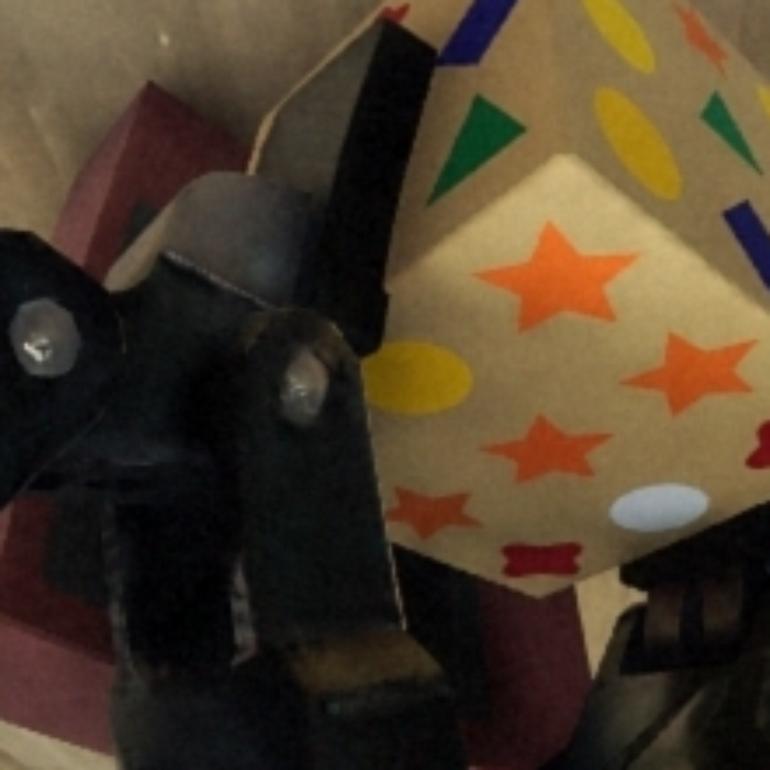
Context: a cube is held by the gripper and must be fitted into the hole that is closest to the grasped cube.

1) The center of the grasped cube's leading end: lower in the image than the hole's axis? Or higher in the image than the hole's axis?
higher
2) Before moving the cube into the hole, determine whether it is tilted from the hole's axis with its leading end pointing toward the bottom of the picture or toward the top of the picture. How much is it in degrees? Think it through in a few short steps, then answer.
Leading end at [391, 357]
50 mm back along its center line: [680, 159]
If it were straight, that would be at [671, 125]
The difference has a component of 32.3 px toward the bottom of the picture
At about 8.72 px/mm, that's 32.3 / 8.72 = 3.7 mm
Its back end leans asin(3.7 / 50) = 4° that way, so its leading end points toward the top of the picture
So: up, 4 degrees
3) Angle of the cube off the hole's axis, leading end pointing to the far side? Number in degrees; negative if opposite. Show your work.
If it were straight, the cube would be seen about 57° from end-on
It's seen about 51° from end-on
Its back end leans 57 - 51 = 6° to the near side, so its leading end points to the far side
So: +6
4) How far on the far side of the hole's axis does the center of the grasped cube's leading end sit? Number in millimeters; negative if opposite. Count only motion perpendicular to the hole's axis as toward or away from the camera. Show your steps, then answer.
Leading end at [391, 357], hole at [300, 459]
Gap along the axis ≈ 21.1 mm
Pushed straight in, it lands at [300, 432]
Its miss has a component of 17.6 px to the far side
Scale that way ≈ 4.34 px/mm
Offset = 17.6 / 4.34 = 4.1 mm
So: +4.1
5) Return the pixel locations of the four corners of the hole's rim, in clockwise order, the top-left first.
[162, 236], [434, 393], [460, 686], [94, 556]
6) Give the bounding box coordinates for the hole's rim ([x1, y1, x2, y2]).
[94, 236, 460, 686]
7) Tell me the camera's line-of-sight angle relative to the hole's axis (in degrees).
49 degrees
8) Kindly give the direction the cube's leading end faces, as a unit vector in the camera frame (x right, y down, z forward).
[-0.71, 0.51, 0.48]
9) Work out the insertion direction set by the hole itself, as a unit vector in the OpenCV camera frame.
[-0.71, 0.60, 0.37]
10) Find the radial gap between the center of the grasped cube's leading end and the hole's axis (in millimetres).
5.1 mm
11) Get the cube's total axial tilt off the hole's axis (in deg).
8 degrees
